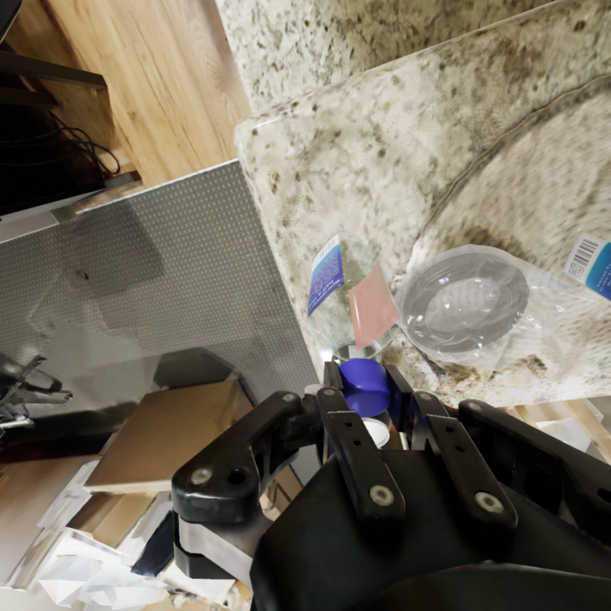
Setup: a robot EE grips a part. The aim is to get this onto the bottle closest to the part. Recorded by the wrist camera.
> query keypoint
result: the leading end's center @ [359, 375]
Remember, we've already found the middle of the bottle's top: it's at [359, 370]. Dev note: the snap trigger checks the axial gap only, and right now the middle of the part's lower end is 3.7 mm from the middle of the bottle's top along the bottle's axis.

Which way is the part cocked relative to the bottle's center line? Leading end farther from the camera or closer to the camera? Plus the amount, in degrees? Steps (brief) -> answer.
Leading end at [359, 375]
20 mm back along its center line: [364, 405]
If it were straight, that would be at [363, 404]
The difference has a component of 1.1 px farther from the camera
At about 1.16 px/mm, that's 1.1 / 1.16 = 0.9 mm
Its rear end leans asin(0.9 / 20) = 3° that way, so its leading end points closer to the camera
=> 3° closer
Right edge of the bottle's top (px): [381, 368]
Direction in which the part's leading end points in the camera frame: [0.04, -0.59, 0.81]
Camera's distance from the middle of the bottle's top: 17.2 cm
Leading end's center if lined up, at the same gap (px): [360, 375]
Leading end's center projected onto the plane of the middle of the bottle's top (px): [358, 371]
